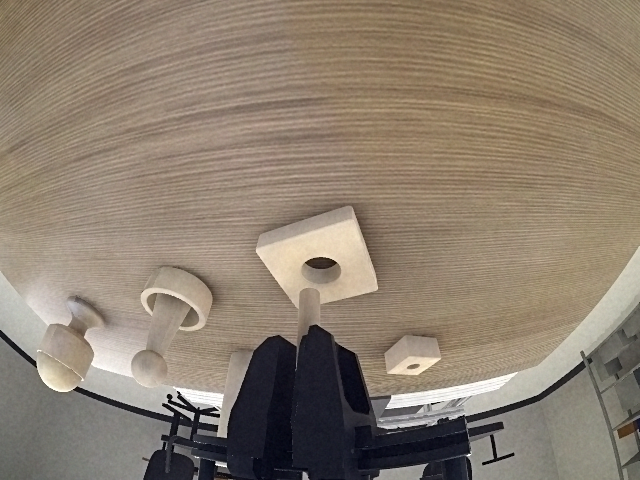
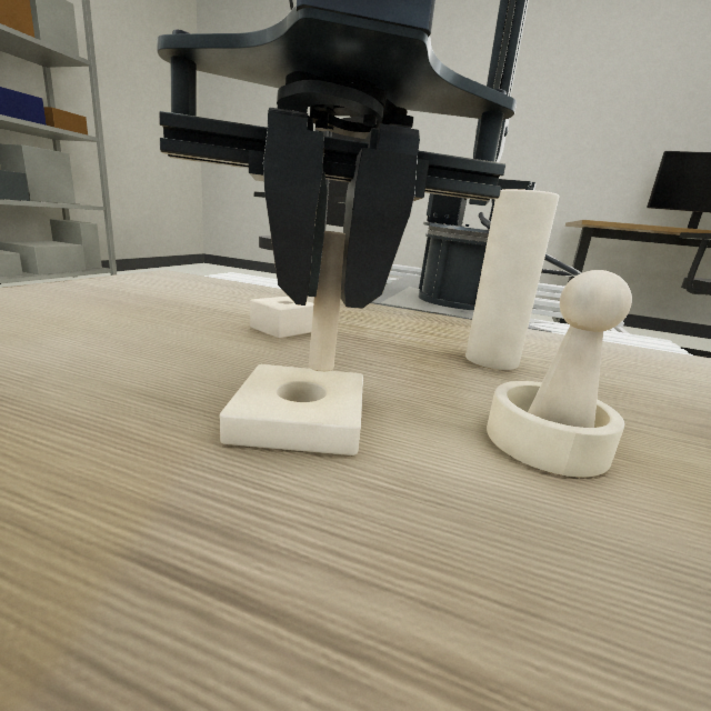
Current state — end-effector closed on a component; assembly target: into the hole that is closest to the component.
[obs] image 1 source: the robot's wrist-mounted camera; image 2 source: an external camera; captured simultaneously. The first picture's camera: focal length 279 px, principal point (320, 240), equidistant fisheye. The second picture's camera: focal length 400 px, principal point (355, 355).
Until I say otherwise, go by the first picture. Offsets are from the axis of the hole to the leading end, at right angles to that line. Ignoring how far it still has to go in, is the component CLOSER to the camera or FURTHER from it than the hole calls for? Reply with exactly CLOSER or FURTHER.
FURTHER
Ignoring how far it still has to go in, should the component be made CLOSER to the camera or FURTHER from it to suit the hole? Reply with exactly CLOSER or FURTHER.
CLOSER
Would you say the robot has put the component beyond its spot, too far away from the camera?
Yes
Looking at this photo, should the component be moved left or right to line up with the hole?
It should be moved right.
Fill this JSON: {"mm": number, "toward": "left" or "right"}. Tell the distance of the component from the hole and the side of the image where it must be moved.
{"mm": 4.7, "toward": "right"}
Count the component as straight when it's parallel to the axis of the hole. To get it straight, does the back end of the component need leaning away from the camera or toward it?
Toward the camera
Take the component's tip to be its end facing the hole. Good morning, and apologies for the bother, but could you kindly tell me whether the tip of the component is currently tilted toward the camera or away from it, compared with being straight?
Toward
